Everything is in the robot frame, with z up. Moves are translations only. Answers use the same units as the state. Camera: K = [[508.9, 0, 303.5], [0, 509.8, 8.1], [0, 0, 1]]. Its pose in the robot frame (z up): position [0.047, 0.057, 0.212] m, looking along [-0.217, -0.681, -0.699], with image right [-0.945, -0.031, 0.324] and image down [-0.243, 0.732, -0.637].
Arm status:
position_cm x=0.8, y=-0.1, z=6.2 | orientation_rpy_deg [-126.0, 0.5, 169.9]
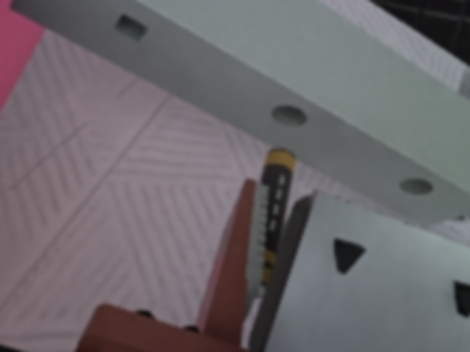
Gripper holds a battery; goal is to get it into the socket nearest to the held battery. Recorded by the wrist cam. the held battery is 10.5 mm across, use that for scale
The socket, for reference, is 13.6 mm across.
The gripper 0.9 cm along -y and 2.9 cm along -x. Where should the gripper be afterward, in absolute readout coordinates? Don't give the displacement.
x=-2.1, y=-1.0, z=6.2
